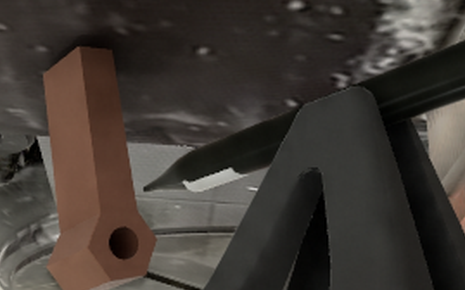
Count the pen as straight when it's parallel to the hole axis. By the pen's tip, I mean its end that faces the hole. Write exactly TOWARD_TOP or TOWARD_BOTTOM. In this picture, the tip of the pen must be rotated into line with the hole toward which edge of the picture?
TOWARD_BOTTOM

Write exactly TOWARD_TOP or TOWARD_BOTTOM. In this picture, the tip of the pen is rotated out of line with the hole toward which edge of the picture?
TOWARD_TOP

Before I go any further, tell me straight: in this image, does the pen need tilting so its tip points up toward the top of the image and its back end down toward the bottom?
No

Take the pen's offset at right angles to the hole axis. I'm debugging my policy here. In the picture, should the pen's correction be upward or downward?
Downward

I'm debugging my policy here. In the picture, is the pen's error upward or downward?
Upward

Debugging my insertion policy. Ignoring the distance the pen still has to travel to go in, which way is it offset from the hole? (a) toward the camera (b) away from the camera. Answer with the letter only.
a
